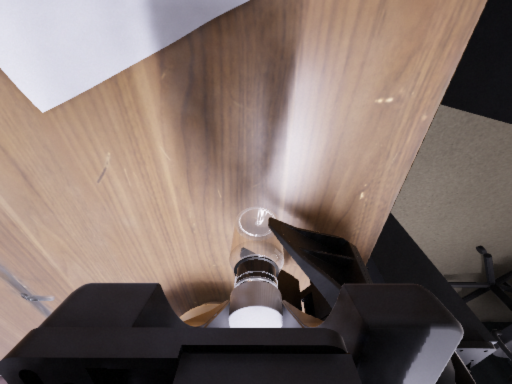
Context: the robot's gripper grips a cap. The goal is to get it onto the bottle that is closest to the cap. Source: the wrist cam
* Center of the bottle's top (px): (256, 291)
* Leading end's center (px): (257, 297)
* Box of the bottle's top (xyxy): [234, 278, 278, 303]
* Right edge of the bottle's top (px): (278, 292)
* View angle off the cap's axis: 57 degrees
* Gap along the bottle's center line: 3.8 mm
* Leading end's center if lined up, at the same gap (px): (256, 296)
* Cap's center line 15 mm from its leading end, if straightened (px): (256, 318)
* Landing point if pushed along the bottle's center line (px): (257, 292)

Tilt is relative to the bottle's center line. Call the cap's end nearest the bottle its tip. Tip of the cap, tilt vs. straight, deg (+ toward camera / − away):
-3°
